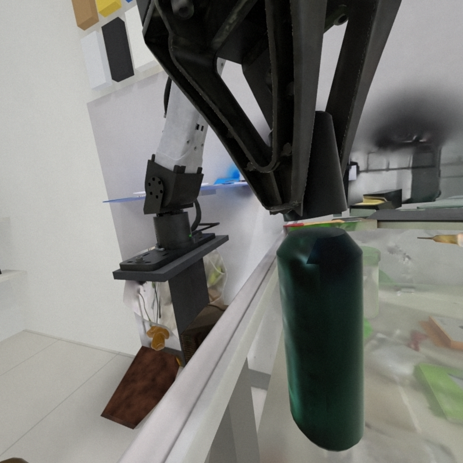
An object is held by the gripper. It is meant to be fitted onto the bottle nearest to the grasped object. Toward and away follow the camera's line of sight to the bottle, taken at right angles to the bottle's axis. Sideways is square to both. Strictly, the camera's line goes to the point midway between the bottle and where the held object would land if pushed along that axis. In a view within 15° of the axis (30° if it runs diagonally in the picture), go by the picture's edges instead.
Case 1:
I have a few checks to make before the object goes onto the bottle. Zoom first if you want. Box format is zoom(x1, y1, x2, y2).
zoom(270, 180, 400, 310)
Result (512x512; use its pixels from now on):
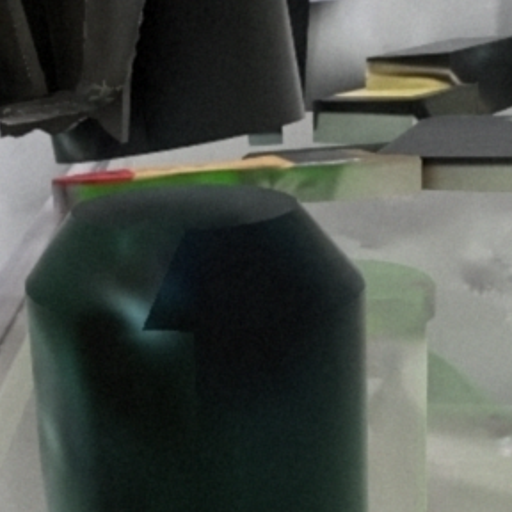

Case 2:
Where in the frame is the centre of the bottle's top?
x=179, y=204

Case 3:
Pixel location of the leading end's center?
x=173, y=140

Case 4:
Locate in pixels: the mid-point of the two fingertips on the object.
x=137, y=81

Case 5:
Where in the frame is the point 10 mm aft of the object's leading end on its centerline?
x=153, y=29

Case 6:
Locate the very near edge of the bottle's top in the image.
x=180, y=232

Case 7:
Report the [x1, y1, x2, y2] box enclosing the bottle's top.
[62, 182, 306, 232]

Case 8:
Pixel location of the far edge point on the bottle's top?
x=177, y=182

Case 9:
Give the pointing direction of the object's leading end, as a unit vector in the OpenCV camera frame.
[0.21, 0.98, 0.07]

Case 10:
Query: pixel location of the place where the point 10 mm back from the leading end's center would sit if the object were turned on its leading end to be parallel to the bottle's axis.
x=167, y=27

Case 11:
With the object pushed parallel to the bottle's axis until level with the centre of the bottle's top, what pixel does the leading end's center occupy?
x=177, y=203

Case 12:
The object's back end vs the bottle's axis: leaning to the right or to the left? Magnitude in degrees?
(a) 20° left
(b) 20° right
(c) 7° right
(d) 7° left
d

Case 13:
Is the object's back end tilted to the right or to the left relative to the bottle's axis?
left

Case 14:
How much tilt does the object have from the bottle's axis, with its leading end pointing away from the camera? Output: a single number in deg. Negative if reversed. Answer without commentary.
-4

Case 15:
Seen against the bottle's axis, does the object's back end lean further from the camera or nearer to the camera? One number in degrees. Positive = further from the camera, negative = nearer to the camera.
4
